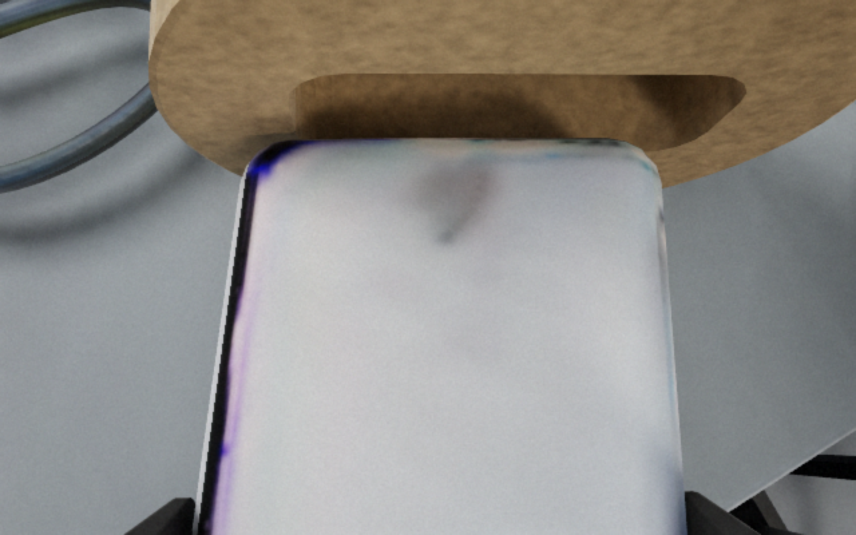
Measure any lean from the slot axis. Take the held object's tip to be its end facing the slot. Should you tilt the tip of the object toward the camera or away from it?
toward

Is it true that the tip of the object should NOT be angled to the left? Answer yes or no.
no

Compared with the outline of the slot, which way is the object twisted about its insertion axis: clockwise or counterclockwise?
It's twisted counterclockwise.

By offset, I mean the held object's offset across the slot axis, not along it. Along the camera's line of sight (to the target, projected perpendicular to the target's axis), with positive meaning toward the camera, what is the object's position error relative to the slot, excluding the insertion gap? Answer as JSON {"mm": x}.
{"mm": -8.3}

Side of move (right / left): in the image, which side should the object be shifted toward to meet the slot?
Right
